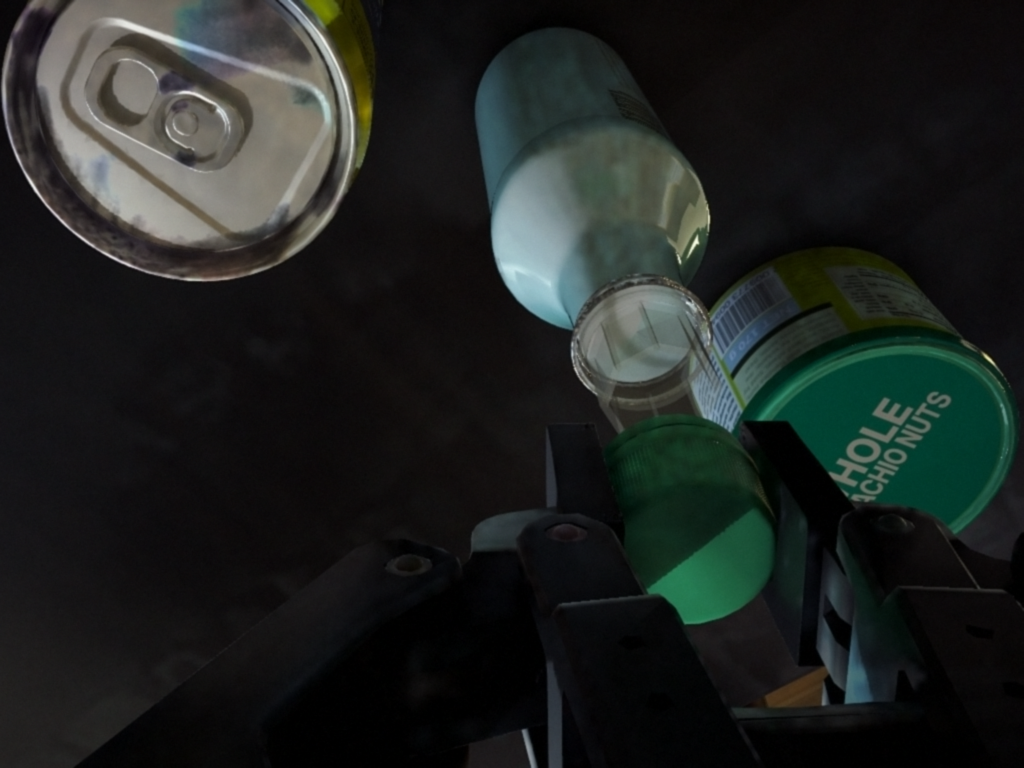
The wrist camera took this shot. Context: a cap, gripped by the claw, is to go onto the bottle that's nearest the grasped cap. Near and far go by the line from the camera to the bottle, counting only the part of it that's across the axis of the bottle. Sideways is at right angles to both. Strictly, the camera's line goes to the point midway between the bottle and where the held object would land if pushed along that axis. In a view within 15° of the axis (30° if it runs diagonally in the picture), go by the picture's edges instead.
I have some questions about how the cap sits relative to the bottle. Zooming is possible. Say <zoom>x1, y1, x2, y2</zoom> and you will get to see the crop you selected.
<zoom>450, 300, 810, 660</zoom>
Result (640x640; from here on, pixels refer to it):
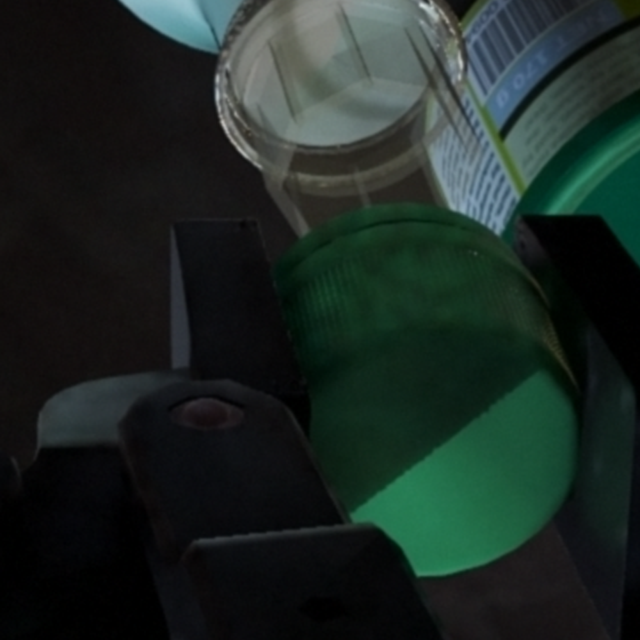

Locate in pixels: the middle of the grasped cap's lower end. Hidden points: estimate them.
(392, 327)

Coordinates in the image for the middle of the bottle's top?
(375, 170)

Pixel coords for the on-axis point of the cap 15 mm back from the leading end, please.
(422, 427)

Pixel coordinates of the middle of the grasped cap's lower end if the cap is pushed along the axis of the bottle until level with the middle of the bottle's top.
(347, 197)

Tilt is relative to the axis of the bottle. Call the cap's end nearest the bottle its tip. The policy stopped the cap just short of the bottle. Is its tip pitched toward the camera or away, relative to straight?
Its tip is pitched away from the camera.

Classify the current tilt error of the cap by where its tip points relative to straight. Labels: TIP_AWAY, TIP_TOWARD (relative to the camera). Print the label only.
TIP_AWAY

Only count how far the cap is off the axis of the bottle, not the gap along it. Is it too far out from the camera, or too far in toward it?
Too far out from the camera, 1.9 mm.

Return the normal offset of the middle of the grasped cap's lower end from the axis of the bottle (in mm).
3.8 mm
